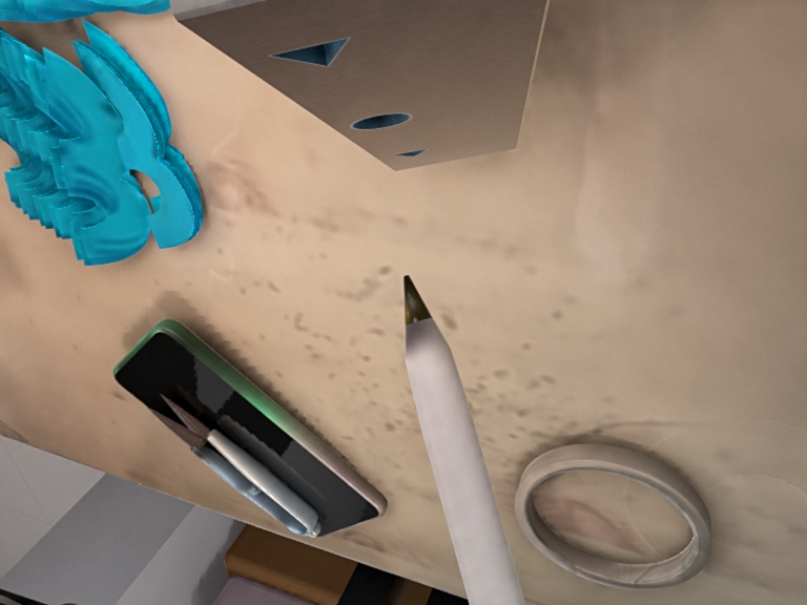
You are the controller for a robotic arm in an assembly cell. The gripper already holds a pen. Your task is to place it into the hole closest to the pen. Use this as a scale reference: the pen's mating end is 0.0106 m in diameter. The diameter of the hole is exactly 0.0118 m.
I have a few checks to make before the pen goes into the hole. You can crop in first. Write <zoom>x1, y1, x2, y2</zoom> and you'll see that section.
<zoom>150, 60, 610, 520</zoom>
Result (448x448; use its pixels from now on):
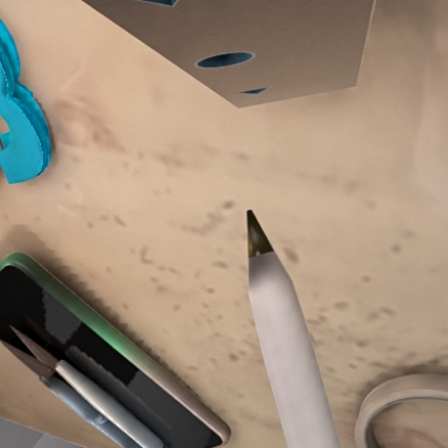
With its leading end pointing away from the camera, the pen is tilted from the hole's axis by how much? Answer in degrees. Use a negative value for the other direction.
9
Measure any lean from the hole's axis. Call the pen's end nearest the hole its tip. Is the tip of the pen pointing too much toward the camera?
No
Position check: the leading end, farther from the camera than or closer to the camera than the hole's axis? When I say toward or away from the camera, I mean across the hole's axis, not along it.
farther
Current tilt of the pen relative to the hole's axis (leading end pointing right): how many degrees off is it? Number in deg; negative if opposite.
-6
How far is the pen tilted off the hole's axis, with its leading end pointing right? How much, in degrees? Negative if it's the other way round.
-6
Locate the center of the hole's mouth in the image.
(224, 60)
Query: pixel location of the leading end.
(249, 210)
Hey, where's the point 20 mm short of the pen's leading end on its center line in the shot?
(274, 301)
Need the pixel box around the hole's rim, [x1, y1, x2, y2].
[197, 52, 252, 67]
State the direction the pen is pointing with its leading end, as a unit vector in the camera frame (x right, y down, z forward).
[-0.27, -0.96, 0.08]
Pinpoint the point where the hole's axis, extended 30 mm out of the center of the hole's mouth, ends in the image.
(248, 204)
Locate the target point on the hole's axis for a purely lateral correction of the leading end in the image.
(249, 210)
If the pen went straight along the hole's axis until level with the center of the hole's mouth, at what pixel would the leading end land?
(224, 62)
